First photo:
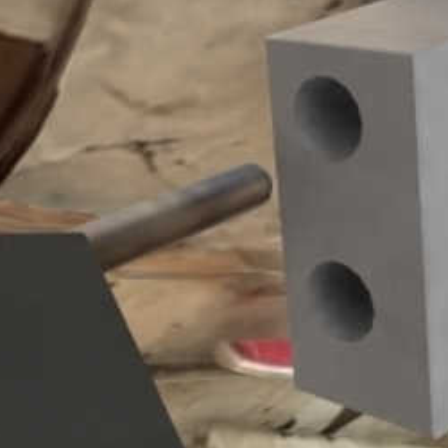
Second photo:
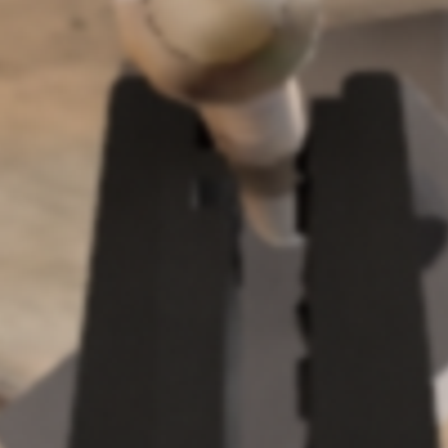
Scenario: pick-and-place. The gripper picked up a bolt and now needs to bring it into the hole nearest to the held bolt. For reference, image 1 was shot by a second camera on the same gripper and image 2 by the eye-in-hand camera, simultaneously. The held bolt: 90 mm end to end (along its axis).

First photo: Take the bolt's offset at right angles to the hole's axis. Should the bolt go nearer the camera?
Yes
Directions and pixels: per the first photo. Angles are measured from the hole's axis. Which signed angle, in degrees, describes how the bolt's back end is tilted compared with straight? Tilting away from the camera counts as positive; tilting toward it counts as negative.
-6.4°
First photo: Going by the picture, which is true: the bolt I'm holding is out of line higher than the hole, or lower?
lower
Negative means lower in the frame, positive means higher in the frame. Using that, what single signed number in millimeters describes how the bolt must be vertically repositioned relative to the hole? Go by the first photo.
+4 mm
